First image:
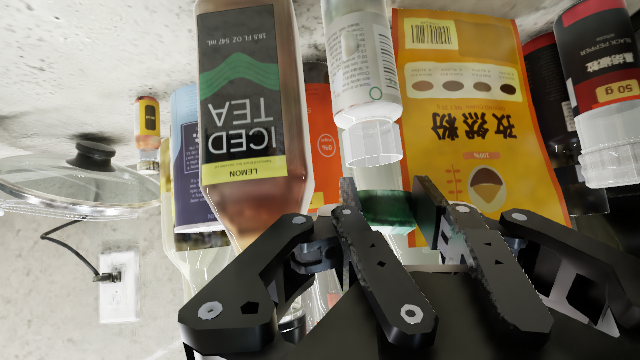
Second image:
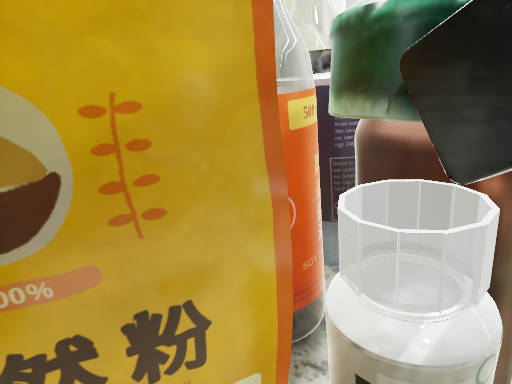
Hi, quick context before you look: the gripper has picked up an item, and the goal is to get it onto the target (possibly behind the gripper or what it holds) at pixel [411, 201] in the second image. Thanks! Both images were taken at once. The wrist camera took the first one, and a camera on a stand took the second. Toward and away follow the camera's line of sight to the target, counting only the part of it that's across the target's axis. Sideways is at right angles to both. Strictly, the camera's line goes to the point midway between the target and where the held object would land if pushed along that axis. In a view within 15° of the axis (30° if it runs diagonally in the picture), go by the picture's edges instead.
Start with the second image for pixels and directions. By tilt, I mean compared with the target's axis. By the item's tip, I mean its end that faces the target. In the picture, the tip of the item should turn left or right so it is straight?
right
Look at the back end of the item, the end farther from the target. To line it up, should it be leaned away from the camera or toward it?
Toward it
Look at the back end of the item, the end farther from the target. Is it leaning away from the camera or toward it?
Away
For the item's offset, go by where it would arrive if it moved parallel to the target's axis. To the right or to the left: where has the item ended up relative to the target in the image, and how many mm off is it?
To the right, 1 mm
